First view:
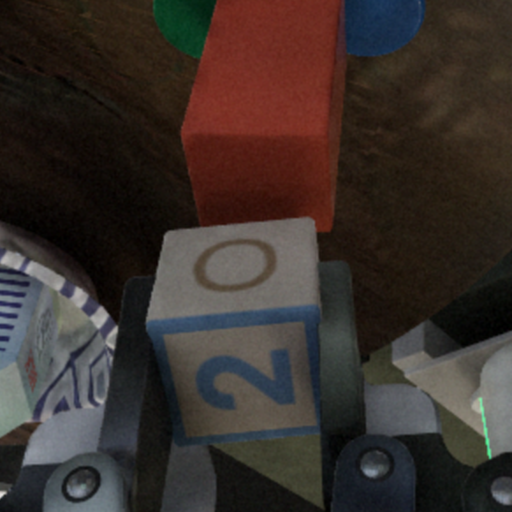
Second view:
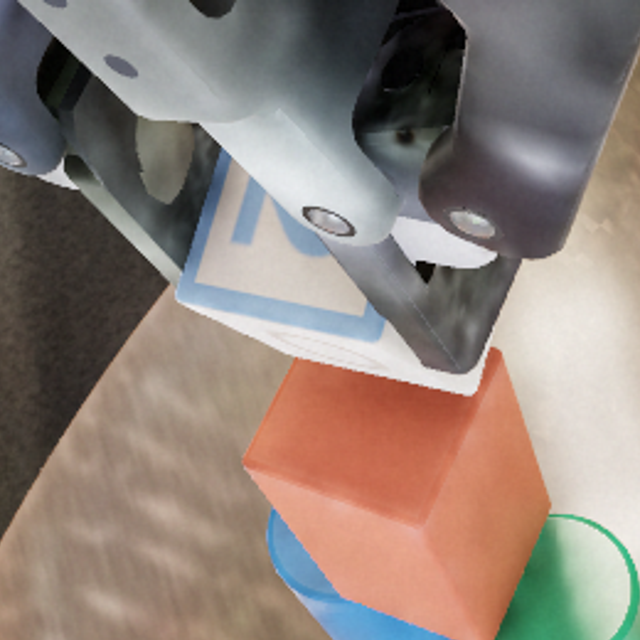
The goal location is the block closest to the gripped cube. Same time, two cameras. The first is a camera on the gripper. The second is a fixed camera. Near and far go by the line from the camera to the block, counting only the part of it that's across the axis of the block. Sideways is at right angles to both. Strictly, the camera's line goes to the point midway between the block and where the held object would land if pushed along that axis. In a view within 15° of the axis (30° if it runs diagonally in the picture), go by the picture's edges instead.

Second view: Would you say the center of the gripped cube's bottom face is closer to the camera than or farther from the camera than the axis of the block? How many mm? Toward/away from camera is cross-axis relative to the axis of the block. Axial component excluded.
9.3 mm farther

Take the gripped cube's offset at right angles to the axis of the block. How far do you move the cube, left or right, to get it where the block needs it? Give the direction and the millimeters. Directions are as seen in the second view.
13.0 mm left

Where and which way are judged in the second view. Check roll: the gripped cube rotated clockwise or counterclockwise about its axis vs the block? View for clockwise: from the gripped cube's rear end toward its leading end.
Counterclockwise

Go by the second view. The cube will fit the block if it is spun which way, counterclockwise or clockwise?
clockwise

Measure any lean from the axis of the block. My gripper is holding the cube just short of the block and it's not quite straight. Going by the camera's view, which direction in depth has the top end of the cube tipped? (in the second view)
Toward the camera

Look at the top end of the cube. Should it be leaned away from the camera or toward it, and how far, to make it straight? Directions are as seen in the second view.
Away from the camera, 6.6 degrees
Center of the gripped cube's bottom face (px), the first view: (248, 282)
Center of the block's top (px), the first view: (259, 186)
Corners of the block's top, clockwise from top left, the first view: (177, 132), (328, 135), (332, 235), (199, 231)
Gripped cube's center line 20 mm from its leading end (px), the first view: (245, 344)
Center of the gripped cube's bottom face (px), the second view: (410, 271)
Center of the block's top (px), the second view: (370, 404)
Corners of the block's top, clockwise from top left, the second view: (324, 291), (504, 346), (420, 529), (236, 462)
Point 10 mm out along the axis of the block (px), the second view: (353, 373)
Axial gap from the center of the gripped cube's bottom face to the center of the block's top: 13.0 mm
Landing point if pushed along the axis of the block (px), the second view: (428, 317)
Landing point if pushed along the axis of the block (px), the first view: (256, 235)
